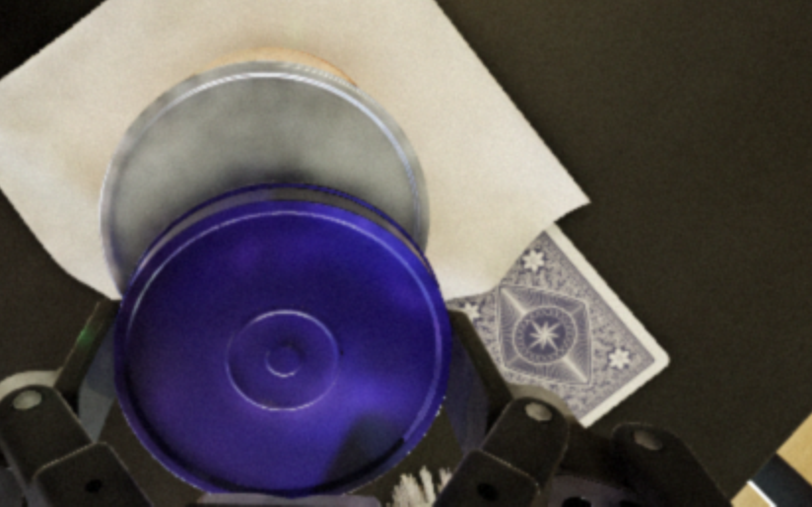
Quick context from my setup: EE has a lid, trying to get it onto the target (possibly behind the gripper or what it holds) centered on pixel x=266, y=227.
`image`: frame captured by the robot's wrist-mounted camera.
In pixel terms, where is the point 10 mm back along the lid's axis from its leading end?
[284, 357]

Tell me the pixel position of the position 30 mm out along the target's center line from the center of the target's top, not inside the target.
[263, 281]

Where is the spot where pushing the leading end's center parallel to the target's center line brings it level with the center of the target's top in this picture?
[283, 333]

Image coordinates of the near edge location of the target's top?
[266, 59]

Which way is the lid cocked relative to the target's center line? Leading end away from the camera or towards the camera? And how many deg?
0°

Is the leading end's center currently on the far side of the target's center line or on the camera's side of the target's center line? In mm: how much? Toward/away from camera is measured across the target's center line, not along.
30.7 mm to the far side

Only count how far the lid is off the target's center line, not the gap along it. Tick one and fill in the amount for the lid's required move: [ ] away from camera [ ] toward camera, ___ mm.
Toward camera, 30.7 mm

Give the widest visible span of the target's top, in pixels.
335

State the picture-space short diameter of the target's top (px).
314

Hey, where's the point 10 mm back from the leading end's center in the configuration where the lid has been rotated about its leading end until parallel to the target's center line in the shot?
[284, 357]

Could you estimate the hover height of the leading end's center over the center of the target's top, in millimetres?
1.0

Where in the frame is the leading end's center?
[283, 335]

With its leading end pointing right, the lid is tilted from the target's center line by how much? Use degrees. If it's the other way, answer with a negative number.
0
